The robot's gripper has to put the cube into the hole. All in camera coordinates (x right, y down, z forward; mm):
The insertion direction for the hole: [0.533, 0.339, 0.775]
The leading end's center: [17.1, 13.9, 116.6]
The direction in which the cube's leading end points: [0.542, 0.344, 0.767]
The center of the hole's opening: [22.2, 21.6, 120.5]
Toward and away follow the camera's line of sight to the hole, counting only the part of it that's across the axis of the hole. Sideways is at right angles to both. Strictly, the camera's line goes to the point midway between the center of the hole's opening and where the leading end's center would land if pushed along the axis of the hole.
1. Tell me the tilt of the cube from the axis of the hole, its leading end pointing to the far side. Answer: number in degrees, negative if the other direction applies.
-0.7
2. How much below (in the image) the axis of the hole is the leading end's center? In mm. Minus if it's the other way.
-4.1
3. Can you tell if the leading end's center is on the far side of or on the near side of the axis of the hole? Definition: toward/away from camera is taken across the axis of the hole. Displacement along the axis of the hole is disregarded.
Far side
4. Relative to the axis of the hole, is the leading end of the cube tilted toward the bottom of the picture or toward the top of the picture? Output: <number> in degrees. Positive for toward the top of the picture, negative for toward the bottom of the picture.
0.0
